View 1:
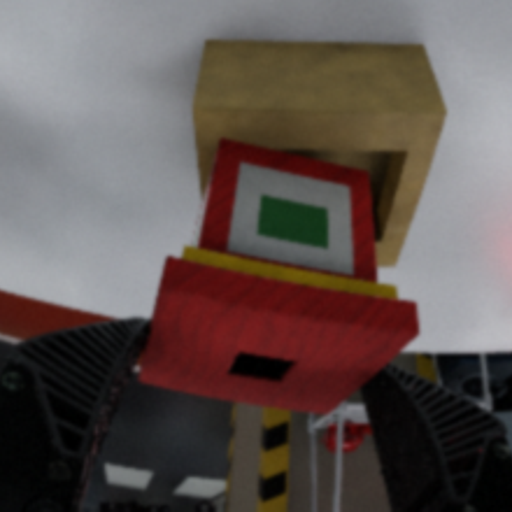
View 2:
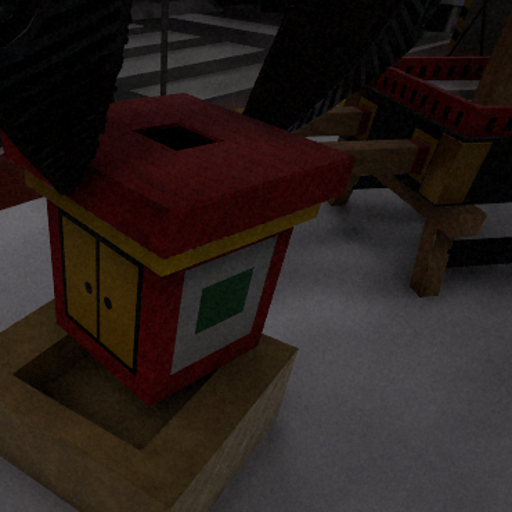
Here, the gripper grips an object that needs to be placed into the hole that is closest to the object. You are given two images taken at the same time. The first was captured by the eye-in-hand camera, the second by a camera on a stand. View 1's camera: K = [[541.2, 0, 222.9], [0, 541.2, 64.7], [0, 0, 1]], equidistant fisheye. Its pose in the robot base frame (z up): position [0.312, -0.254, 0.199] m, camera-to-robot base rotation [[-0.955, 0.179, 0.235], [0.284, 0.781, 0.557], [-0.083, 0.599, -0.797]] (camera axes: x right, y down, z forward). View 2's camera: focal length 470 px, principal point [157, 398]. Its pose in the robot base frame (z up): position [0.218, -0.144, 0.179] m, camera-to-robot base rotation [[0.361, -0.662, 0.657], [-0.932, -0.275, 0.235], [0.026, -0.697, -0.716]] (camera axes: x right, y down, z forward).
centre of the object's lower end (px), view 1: [276, 202]
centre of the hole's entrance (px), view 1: [322, 200]
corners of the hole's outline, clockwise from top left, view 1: [249, 148], [408, 150], [381, 241], [250, 240]
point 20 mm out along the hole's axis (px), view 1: [325, 243]
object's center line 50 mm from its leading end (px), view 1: [265, 318]
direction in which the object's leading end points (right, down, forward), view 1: [0.13, -0.56, 0.82]
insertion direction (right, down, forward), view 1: [0.08, -0.60, 0.80]
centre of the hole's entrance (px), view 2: [125, 364]
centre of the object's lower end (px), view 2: [157, 335]
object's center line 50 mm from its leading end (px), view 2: [171, 201]
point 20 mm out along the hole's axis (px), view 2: [124, 318]
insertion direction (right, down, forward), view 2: [-0.03, 0.70, 0.72]
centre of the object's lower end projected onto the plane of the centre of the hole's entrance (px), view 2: [157, 340]
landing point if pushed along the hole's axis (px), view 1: [276, 198]
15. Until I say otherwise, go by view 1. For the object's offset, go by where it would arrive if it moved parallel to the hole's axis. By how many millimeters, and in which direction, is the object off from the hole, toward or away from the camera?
2.4 mm toward the camera
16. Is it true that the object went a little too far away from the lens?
No
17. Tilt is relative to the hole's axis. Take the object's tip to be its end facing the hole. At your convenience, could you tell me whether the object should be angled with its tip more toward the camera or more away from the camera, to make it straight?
Toward
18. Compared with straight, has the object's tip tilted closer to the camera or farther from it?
Farther from the camera.
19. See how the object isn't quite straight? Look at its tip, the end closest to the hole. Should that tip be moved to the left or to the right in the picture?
Left
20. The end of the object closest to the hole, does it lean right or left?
It leans right.
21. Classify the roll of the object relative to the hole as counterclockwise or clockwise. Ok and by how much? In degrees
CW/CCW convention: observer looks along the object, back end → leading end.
clockwise, 14 deg
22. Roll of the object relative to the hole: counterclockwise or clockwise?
clockwise
